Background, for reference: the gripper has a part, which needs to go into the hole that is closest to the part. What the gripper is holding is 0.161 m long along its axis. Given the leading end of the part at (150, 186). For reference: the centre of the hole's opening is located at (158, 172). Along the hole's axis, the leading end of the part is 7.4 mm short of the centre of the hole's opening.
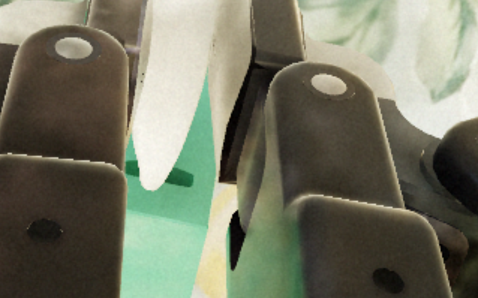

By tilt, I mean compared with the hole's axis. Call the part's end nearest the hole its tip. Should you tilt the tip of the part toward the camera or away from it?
away
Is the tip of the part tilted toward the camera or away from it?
toward
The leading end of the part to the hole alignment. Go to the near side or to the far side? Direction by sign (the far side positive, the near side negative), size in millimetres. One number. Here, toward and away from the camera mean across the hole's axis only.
13
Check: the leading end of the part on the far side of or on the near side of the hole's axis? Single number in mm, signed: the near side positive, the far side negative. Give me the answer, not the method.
13
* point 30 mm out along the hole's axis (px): (182, 47)
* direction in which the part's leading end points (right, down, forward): [-0.15, 0.84, 0.53]
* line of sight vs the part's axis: 54.6 degrees
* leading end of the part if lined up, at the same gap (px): (164, 144)
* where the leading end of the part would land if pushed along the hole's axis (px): (145, 214)
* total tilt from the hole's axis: 6.8 degrees
